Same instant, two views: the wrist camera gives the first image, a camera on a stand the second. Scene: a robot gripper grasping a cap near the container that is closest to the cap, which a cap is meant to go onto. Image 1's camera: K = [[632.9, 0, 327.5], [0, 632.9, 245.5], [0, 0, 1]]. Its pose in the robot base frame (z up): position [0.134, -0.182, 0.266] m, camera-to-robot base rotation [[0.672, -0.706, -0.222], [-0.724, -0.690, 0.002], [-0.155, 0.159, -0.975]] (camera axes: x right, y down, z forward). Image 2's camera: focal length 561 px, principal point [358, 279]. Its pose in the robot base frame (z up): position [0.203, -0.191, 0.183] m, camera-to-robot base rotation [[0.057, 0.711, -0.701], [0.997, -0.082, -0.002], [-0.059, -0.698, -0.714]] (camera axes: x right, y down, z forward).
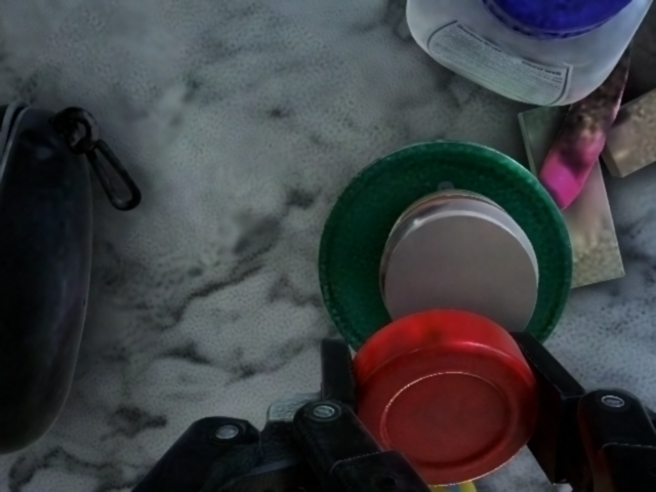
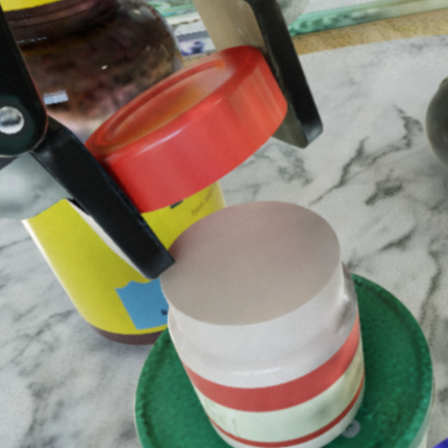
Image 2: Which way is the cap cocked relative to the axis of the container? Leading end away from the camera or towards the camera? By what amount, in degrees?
towards, 13°

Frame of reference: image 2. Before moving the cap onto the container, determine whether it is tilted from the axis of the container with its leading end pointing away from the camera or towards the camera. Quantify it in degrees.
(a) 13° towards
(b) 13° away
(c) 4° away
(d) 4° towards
a

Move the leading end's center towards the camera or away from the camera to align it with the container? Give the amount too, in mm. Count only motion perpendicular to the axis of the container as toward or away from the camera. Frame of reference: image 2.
towards, 20.4 mm

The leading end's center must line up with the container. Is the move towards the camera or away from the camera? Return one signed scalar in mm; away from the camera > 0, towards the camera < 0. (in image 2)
-20.4
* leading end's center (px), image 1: [434, 382]
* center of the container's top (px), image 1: [459, 290]
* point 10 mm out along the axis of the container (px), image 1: [461, 299]
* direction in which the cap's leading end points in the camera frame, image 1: [-0.04, -0.49, 0.87]
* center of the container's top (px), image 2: [250, 256]
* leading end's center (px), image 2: [202, 151]
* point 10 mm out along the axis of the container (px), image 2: [240, 221]
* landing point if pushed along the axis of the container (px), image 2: [219, 206]
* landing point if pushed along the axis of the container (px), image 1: [434, 361]

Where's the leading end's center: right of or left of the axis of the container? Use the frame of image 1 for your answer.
left

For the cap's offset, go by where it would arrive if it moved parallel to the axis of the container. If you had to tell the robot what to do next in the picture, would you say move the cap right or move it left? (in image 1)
I'd say move it right.

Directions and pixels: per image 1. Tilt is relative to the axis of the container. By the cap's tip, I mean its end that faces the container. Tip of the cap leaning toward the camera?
Yes

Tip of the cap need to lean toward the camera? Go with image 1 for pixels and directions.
No
